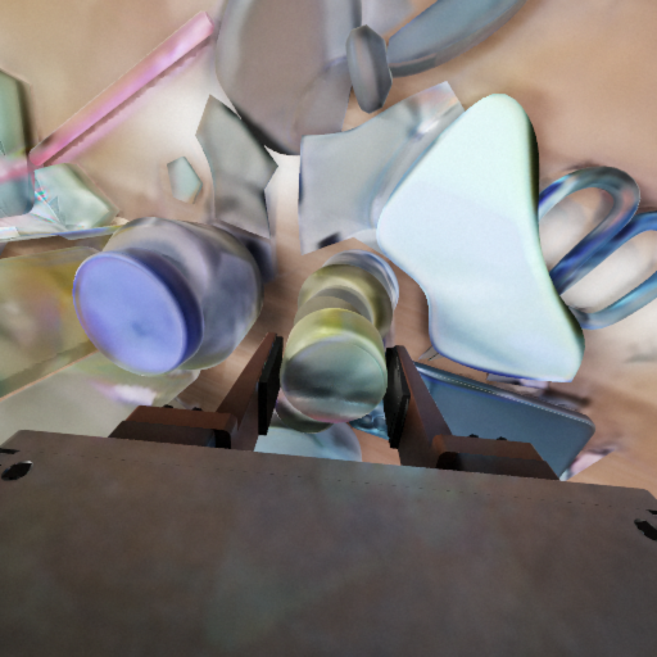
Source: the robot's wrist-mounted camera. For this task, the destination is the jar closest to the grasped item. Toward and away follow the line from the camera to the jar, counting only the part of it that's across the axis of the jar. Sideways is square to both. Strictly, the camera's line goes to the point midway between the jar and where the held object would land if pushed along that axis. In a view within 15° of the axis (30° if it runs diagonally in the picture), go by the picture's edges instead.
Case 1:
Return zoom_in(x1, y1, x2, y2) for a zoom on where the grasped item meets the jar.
zoom_in(240, 260, 400, 420)
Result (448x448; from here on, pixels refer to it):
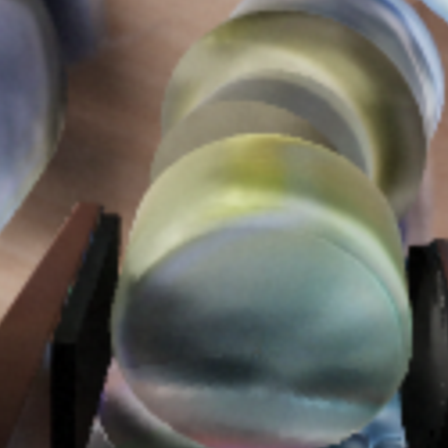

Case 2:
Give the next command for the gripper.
Swing the grasped item's rear end 13° left, pivoting on its leading end. Move the grasped item 0.7 cm left and 0.4 cm toward the camera. Then guide it straight on.
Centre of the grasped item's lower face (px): (265, 263)
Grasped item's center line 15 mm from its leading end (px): (262, 317)
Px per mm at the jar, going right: 5.7
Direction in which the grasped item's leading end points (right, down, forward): [0.05, -0.49, 0.87]
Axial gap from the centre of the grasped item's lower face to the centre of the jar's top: 0.8 cm
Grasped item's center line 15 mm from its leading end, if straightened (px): (243, 307)
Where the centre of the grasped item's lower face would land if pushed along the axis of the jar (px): (275, 242)
